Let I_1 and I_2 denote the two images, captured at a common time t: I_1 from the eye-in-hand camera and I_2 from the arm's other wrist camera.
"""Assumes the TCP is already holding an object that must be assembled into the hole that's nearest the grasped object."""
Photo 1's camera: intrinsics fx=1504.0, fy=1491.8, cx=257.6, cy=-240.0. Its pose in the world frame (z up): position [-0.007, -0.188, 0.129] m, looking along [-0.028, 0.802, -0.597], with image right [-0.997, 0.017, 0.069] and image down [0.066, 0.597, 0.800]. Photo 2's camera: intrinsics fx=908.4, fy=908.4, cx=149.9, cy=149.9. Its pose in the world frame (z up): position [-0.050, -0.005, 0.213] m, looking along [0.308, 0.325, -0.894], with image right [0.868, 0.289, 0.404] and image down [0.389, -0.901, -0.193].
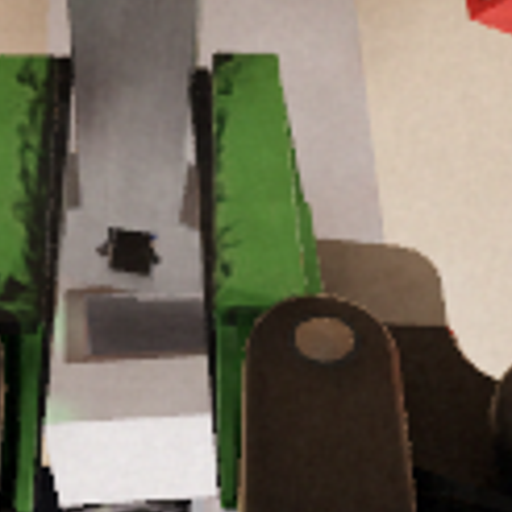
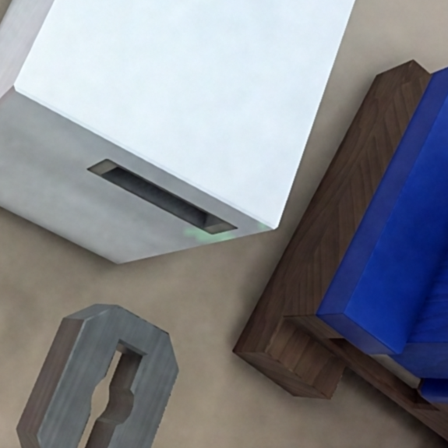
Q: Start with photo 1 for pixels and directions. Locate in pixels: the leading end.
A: [133, 261]

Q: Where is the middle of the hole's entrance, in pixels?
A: [159, 320]

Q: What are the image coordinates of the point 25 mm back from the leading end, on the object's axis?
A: [135, 198]

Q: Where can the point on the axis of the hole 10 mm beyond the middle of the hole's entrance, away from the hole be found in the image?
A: [160, 299]

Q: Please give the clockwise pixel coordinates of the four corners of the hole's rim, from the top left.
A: [82, 294], [234, 286], [238, 346], [82, 355]

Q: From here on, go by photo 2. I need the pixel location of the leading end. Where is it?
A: [132, 318]

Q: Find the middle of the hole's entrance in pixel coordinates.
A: [162, 198]

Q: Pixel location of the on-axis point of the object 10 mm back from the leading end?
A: [111, 371]

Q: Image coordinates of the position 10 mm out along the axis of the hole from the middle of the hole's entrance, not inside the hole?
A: [142, 247]

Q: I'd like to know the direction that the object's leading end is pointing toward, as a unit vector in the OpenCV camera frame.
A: [0.36, -0.86, 0.37]

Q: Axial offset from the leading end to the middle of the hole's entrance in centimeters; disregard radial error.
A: 2.20 cm

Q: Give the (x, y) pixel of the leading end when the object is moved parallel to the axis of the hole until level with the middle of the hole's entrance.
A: [174, 208]

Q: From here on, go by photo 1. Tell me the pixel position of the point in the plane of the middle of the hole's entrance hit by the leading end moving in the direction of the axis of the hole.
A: [134, 309]

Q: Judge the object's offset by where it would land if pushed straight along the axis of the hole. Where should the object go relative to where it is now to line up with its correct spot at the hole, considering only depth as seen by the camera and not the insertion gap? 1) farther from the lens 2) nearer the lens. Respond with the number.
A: 2

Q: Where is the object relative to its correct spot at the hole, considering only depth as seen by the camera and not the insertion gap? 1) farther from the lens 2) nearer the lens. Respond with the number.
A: 1

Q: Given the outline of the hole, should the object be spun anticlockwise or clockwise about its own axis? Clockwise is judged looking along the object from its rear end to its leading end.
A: Anticlockwise

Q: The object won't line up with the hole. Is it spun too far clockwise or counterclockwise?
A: It's spun 12° too far clockwise.

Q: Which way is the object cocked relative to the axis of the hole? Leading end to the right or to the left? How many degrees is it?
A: 1° left

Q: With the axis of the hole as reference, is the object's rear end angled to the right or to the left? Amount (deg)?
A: 1° right

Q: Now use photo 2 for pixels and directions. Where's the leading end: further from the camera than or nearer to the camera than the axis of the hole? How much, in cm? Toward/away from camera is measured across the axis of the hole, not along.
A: 0.29 cm further

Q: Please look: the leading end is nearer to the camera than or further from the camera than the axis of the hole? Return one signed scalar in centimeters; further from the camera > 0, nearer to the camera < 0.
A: 0.29
